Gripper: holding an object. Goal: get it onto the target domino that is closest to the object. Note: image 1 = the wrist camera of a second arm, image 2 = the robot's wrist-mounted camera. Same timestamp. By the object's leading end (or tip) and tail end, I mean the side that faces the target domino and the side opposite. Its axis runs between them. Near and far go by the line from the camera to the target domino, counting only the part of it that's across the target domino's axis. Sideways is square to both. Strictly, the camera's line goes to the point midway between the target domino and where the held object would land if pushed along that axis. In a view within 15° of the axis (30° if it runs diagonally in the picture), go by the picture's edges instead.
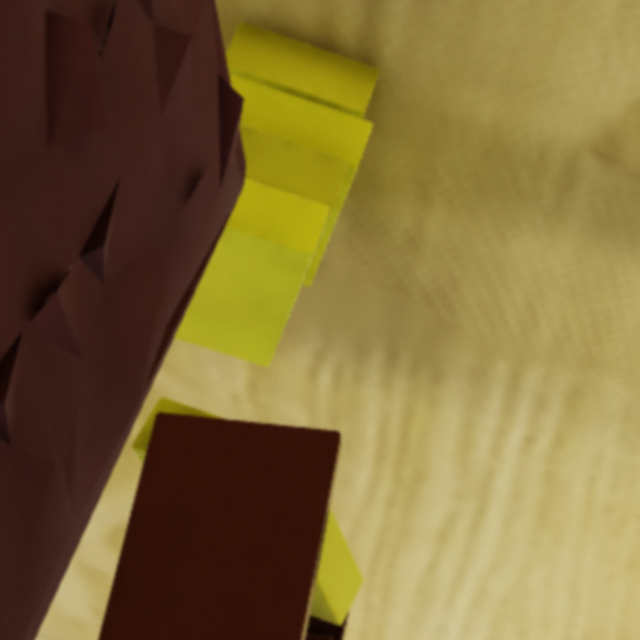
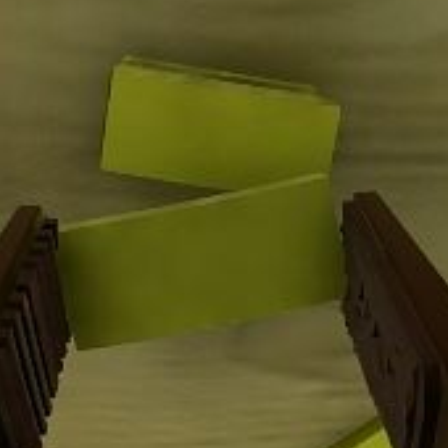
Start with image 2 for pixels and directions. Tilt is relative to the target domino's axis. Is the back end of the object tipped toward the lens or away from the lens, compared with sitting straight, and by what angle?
Toward the lens, 9°

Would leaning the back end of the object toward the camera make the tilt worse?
Yes

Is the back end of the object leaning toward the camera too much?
Yes

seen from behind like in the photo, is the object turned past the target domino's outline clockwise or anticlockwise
anticlockwise

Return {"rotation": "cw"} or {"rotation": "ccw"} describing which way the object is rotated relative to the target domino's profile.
{"rotation": "ccw"}

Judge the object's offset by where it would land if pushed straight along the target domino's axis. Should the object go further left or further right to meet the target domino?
right

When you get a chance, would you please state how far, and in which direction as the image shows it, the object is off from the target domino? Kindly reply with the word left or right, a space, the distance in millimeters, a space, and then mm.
left 3 mm

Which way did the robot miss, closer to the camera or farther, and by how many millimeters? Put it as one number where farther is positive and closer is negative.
+15 mm

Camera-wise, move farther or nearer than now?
Nearer

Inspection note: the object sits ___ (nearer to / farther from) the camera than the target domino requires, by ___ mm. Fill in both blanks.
Farther from, 15 mm
